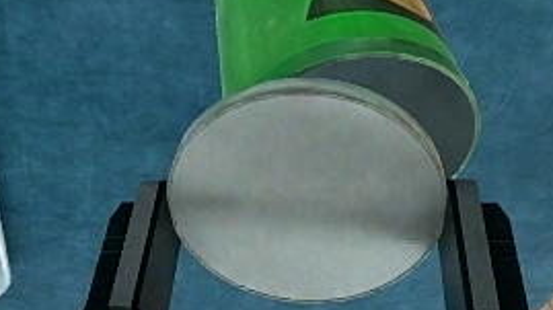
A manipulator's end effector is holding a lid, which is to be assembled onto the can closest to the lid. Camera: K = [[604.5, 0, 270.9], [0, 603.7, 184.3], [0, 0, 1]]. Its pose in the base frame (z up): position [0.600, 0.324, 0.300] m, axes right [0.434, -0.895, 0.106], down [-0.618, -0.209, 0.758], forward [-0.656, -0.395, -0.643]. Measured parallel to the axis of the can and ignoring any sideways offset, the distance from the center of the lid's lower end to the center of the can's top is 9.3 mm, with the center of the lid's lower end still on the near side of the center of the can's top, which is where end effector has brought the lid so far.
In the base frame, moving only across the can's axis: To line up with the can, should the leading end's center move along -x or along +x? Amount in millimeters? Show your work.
Move right ≈ 14.4 mm, along [0.62, -0.78, 0.00]
Move farther from the camera ≈ -0.6 mm, along [-0.78, -0.62, 0.00]
x: 14.4 × 0.62 + -0.6 × -0.78 = 9.4 mm
=> +x, 9.4 mm

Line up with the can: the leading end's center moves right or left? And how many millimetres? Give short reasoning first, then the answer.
Leading end at (305, 195), can at (353, 155)
Gap along the axis ≈ 9.3 mm
Pushed straight on, it lands at (300, 169)
Its miss has a component of 54.2 px left
Scale that way ≈ 3.77 px/mm
Offset = 54.2 / 3.77 = 14.4 mm
=> Right, 14.4 mm

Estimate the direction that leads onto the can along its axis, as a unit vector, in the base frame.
[0.00, 0.00, -1.00]

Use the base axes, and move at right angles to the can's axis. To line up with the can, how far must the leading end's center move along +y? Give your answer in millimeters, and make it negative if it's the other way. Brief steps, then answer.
Move right ≈ 14.4 mm, along [0.62, -0.78, 0.00]
Move farther from the camera ≈ -0.6 mm, along [-0.78, -0.62, 0.00]
y: 14.4 × -0.78 + -0.6 × -0.62 = -10.9 mm
=> -10.9

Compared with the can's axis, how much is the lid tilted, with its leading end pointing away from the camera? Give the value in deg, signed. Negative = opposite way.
13

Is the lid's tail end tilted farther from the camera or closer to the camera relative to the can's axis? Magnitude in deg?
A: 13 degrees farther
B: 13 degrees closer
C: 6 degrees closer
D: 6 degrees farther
B

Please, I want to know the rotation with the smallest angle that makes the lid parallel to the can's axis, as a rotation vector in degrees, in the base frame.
[14, -5, 0]

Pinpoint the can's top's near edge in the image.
(336, 56)

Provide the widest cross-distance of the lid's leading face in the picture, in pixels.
272 px

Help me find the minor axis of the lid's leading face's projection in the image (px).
208 px

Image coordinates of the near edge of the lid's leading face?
(279, 78)

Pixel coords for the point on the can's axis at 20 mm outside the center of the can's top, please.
(368, 215)

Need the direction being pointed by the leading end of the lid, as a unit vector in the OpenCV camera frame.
[0.08, -0.63, 0.77]

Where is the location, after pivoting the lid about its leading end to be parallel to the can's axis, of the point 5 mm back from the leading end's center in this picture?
(308, 211)
